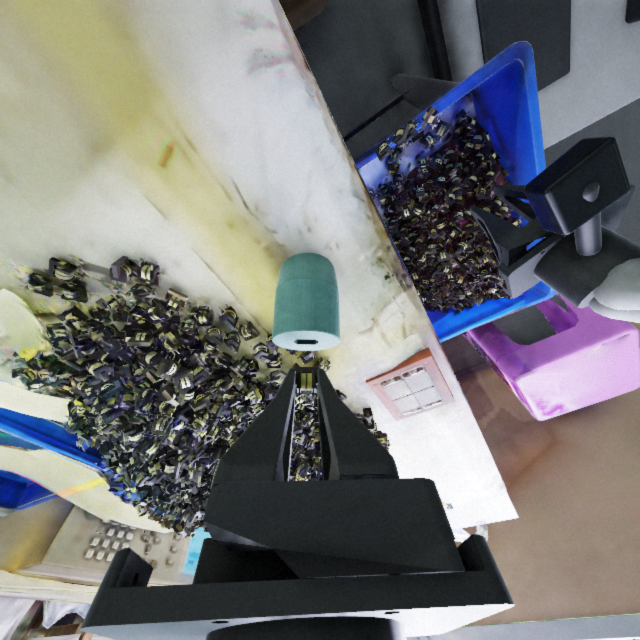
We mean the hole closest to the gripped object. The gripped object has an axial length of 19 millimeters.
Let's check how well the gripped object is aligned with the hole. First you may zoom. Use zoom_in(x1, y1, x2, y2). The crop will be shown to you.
zoom_in(260, 330, 360, 430)
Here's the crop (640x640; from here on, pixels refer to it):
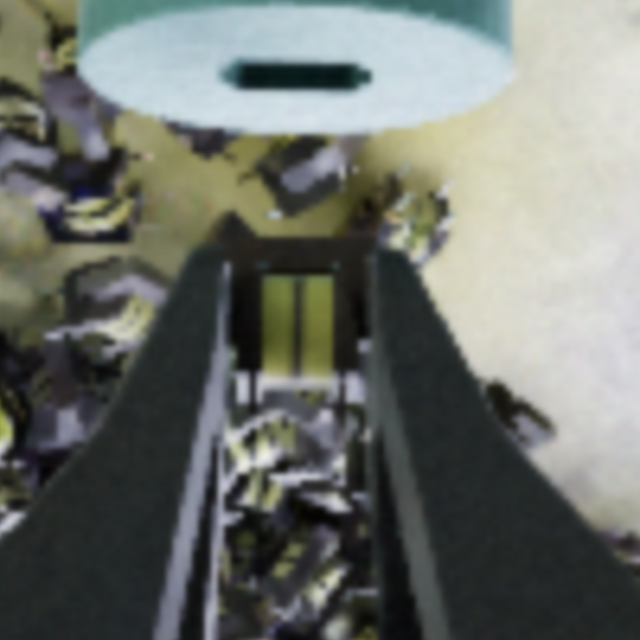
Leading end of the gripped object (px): (299, 242)
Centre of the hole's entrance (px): (295, 77)
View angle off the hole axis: 73°
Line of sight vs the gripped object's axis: 70°
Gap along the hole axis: 0.0175 m
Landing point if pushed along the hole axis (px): (302, 71)
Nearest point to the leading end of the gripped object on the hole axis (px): (291, 246)
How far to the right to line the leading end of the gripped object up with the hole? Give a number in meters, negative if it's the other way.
-0.0007
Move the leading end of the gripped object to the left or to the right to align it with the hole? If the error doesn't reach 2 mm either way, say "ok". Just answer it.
ok
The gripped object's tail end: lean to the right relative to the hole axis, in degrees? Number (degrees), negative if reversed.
0
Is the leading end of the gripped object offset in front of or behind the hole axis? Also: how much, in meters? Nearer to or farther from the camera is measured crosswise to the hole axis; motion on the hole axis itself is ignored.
Unclear from this view: somewhere between 0.0080 m in front and 0.0020 m behind. I'd look again from closer, or from another side.
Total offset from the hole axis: 0.0020 m
